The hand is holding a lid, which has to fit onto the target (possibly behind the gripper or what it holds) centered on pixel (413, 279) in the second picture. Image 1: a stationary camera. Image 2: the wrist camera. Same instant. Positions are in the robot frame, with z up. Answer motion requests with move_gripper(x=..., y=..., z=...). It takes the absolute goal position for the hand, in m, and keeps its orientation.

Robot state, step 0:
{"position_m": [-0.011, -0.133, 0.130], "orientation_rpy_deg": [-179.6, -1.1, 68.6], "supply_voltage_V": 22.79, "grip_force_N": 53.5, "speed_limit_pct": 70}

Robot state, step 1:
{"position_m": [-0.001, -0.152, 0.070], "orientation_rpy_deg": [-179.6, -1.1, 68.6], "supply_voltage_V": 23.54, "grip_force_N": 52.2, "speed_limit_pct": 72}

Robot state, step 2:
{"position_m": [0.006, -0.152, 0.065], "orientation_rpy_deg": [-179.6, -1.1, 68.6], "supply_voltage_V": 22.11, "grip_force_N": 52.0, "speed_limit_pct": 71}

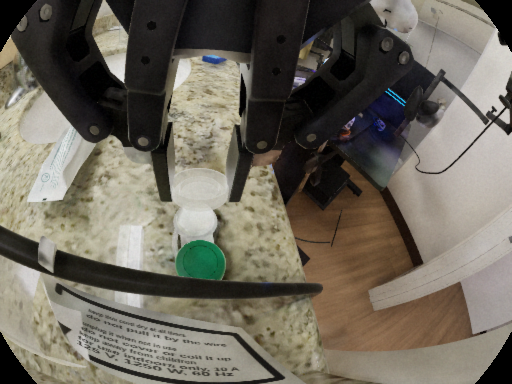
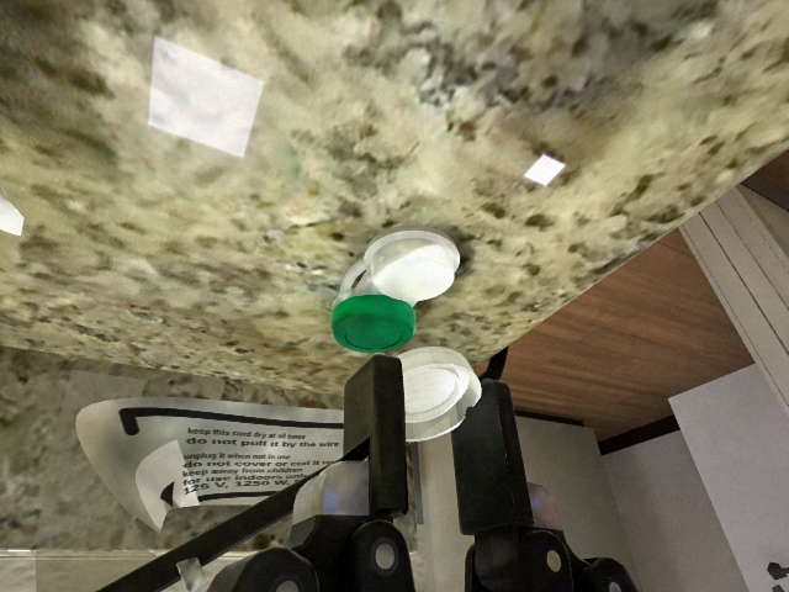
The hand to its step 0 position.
move_gripper(x=-0.011, y=-0.133, z=0.130)
